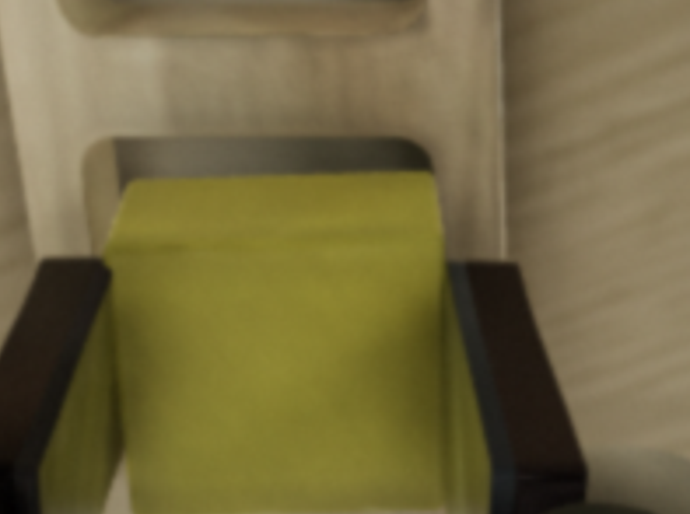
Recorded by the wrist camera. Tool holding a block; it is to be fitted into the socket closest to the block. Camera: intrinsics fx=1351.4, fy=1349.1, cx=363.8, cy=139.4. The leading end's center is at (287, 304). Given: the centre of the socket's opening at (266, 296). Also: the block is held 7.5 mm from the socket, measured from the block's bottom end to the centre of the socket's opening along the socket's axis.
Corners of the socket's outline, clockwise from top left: (76, 138), (434, 137), (444, 446), (119, 436)
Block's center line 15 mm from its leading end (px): (281, 378)
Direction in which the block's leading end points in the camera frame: [-0.02, -0.36, 0.93]
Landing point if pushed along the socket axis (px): (299, 271)
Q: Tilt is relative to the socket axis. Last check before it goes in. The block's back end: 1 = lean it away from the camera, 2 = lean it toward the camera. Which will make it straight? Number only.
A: 1
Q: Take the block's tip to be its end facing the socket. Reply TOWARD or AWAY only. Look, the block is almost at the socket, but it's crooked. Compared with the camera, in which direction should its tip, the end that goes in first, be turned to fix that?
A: TOWARD
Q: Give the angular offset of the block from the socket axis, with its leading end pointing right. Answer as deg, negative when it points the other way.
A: -7
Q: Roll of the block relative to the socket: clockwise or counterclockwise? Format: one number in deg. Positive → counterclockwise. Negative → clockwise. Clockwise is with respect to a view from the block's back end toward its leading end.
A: -1
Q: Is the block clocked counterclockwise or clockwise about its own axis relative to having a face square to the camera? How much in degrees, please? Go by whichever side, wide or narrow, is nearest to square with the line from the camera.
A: Counterclockwise, 7 degrees
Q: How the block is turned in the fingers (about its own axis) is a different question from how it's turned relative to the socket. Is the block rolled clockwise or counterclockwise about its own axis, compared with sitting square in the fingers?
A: Counterclockwise
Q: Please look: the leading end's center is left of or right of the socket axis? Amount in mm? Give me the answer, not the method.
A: Right, 2.5 mm
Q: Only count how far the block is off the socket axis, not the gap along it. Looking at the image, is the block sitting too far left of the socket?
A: No
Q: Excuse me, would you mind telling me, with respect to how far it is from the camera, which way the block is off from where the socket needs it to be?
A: Too near the camera
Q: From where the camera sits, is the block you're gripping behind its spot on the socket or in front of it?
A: In front
